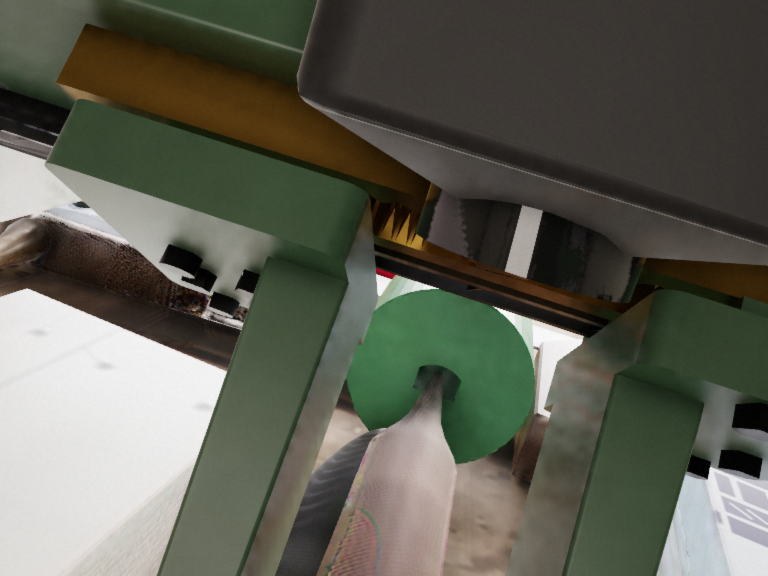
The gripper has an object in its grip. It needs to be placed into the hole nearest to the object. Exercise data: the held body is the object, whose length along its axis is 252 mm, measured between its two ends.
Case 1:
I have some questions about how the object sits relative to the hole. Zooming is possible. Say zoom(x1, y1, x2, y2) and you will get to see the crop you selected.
zoom(390, 320, 490, 420)
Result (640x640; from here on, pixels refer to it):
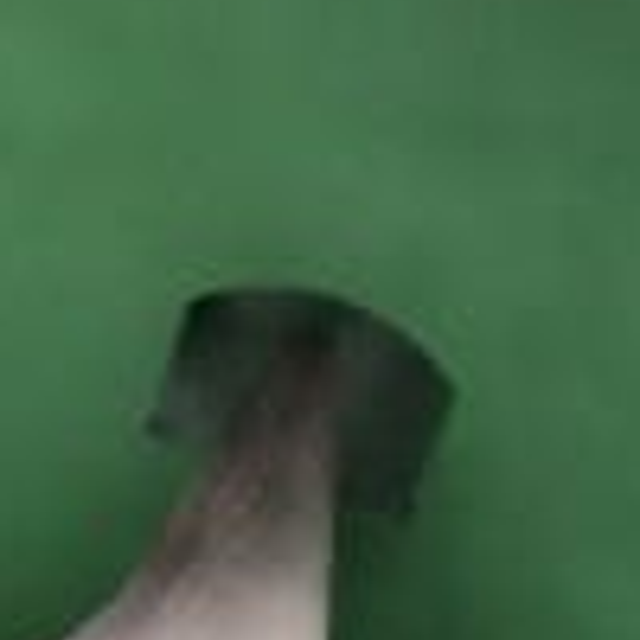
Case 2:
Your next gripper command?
It's lined up and straight, so slide it straight in.
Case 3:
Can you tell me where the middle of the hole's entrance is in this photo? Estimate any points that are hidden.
[307, 388]
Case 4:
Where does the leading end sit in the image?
[309, 365]
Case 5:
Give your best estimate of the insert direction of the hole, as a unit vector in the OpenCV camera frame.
[0.18, -0.27, 0.95]
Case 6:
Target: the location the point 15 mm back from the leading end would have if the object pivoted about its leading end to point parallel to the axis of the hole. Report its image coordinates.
[273, 492]
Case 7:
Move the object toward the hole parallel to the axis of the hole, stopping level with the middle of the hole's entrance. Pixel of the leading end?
[311, 357]
